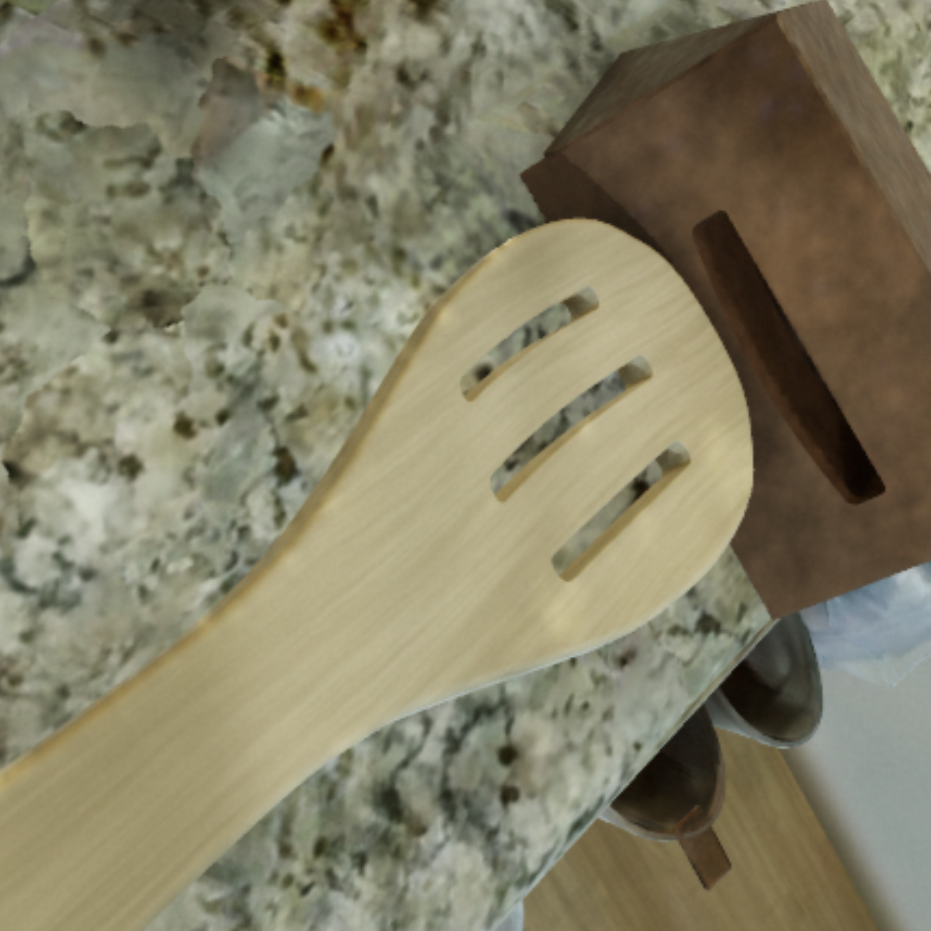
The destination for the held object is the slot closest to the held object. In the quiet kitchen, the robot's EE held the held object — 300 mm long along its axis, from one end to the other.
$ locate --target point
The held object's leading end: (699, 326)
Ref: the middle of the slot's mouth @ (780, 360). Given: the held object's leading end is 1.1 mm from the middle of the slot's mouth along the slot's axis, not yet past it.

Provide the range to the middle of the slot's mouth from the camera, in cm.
25.0 cm

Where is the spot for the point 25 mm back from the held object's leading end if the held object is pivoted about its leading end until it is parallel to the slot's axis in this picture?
(646, 371)

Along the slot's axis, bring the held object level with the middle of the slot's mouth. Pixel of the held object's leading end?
(701, 324)

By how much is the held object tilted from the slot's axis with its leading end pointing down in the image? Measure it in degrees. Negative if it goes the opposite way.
-3

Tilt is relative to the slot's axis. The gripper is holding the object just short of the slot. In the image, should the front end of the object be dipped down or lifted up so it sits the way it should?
down

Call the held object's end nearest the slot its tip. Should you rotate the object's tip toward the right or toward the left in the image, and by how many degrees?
Toward the left, 2°

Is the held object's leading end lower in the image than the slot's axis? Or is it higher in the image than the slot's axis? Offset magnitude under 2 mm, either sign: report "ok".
higher
